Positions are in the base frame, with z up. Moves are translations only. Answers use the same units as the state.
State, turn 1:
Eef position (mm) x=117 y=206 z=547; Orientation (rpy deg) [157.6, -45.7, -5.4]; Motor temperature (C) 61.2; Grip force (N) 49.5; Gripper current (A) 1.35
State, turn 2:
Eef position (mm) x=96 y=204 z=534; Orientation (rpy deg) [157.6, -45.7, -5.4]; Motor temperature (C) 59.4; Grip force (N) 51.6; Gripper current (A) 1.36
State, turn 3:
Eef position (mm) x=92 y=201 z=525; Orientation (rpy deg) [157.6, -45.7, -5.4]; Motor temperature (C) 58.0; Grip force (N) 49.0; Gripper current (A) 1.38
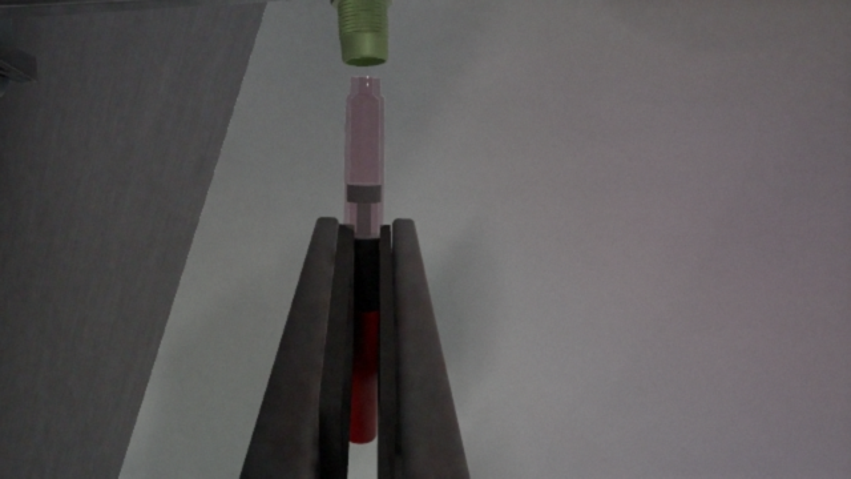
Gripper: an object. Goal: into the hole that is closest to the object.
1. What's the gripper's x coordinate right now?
92
